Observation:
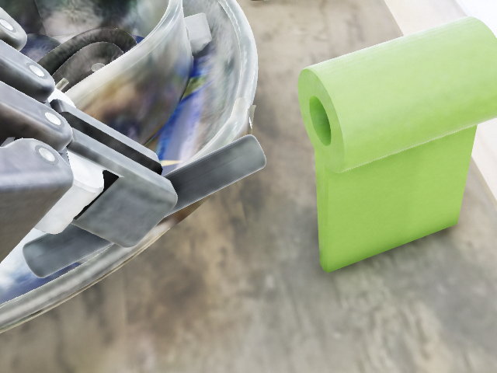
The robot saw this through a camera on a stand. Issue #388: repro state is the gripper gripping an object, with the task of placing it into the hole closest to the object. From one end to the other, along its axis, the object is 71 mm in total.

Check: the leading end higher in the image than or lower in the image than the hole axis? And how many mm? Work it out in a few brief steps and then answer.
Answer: Leading end at (260, 148), hole at (320, 121)
Gap along the axis ≈ 18.6 mm
Pushed straight in, it lands at (320, 128)
Its miss has a component of 7.1 px toward the bottom of the picture
Scale that way ≈ 3.51 px/mm
Offset = 7.1 / 3.51 = 2.0 mm
Final answer: Lower, 2.0 mm

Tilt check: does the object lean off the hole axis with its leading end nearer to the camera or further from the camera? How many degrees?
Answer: Nearer, 7 degrees

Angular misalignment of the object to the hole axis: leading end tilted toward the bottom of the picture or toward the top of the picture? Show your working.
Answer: Leading end at (260, 148)
50 mm back along its center line: (99, 228)
If it were straight, that would be at (89, 206)
The difference has a component of 24.7 px toward the bottom of the picture
At about 3.67 px/mm, that's 24.7 / 3.67 = 6.7 mm
Its tail end leans asin(6.7 / 50) = 8° that way, so its leading end points toward the top of the picture
Final answer: Up
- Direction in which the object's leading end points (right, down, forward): [0.89, -0.45, 0.08]
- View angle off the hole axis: 72 degrees
